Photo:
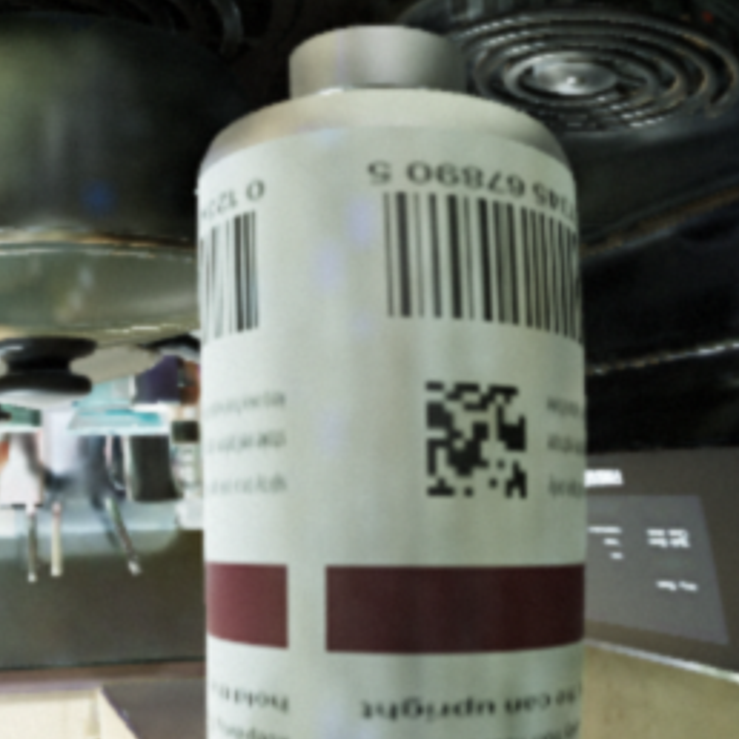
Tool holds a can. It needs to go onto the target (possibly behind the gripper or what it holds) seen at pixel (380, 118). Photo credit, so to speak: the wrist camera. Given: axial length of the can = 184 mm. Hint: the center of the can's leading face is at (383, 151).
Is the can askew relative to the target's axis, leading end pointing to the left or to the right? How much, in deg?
0°
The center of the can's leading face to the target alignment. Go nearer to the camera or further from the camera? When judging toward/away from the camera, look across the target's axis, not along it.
Further
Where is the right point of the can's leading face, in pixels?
(559, 153)
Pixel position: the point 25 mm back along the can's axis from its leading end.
(391, 318)
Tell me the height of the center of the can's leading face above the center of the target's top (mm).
7 mm
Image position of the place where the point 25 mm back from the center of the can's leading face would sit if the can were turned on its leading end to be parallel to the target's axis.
(391, 318)
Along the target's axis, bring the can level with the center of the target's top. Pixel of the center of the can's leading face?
(381, 107)
